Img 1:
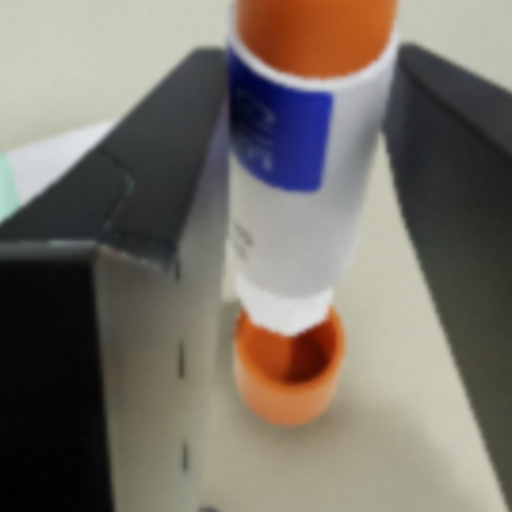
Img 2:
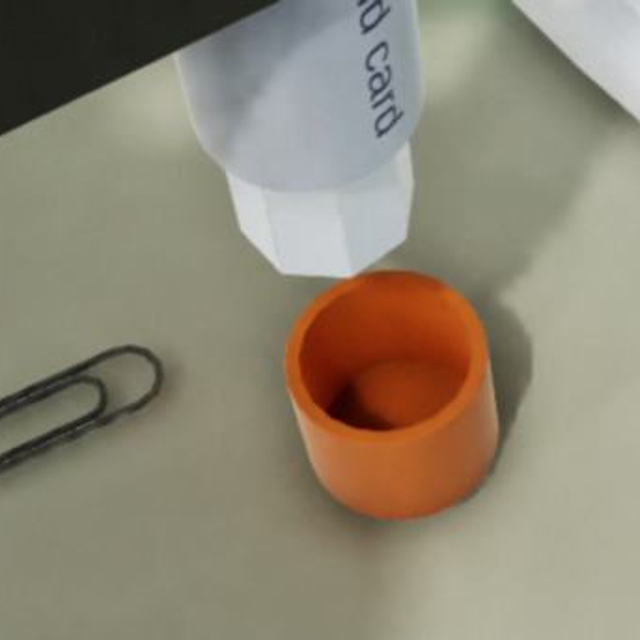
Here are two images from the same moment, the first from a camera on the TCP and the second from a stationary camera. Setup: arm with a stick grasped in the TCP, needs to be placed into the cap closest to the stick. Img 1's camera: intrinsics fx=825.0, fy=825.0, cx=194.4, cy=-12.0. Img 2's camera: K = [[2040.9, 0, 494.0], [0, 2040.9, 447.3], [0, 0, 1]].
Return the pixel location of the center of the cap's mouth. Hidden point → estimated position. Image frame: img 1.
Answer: (289, 336)
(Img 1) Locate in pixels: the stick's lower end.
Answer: (284, 287)
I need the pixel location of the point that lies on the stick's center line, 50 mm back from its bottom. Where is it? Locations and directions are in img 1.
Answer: (304, 102)
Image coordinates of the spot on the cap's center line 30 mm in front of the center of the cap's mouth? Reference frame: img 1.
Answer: (296, 263)
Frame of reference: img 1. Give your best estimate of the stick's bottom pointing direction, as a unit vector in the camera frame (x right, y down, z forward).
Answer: [0.02, 0.73, 0.68]
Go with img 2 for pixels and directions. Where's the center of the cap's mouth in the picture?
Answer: (385, 354)
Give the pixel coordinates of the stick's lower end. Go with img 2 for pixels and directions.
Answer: (327, 205)
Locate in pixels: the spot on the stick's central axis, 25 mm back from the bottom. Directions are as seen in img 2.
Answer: (295, 34)
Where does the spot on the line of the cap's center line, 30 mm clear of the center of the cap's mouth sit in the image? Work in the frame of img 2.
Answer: (347, 187)
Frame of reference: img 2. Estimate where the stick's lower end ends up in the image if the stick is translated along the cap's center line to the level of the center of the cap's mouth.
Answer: (361, 344)
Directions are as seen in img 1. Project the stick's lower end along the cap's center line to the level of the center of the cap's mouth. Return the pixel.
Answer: (279, 347)
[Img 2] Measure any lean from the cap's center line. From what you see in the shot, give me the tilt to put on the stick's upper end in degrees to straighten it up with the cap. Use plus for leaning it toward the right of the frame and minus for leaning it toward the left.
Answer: -2°
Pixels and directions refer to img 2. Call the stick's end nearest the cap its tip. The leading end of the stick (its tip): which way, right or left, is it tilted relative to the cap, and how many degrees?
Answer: Left, 2°
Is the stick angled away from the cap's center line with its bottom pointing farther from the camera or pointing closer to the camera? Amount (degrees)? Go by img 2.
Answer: farther, 1°
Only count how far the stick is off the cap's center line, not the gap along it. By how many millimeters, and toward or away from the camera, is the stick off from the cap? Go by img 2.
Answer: 1.9 mm away from the camera.
